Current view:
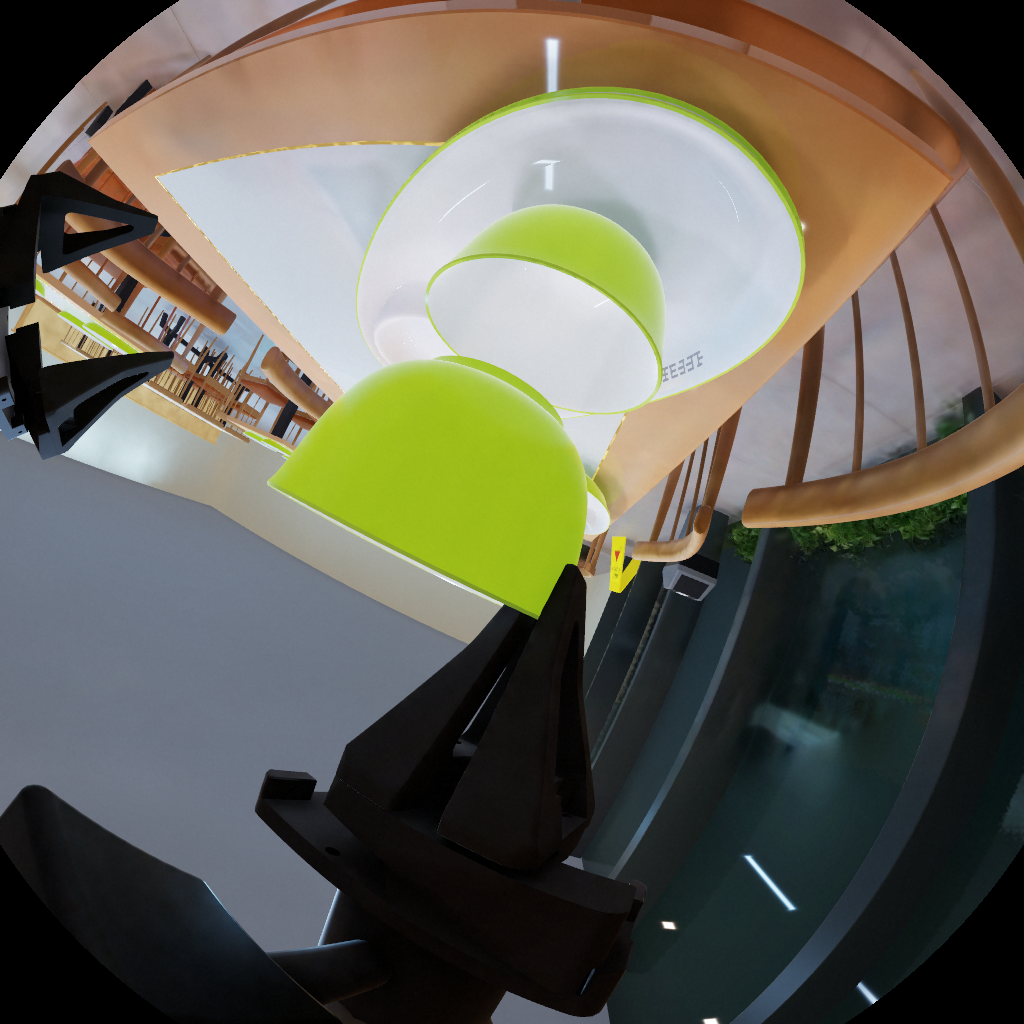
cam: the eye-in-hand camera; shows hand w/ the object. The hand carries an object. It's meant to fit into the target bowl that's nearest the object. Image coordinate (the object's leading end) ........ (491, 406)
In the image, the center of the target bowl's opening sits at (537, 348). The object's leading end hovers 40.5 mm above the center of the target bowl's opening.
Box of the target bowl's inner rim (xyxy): [429, 259, 656, 412]
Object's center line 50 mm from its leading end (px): (431, 521)
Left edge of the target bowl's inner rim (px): (428, 300)
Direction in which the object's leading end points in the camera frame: [0.41, -0.88, 0.22]
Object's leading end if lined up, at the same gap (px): (502, 424)
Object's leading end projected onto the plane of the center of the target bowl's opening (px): (530, 326)
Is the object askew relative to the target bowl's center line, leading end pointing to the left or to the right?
Right
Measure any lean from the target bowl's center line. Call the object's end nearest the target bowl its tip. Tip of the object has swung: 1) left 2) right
2
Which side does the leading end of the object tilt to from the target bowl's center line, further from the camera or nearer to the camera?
Further
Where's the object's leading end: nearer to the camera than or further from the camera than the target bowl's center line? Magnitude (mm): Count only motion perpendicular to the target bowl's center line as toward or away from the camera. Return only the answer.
Nearer, 14.0 mm
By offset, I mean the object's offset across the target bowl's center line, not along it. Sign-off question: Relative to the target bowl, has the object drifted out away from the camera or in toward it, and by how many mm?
In toward the camera, 14.0 mm
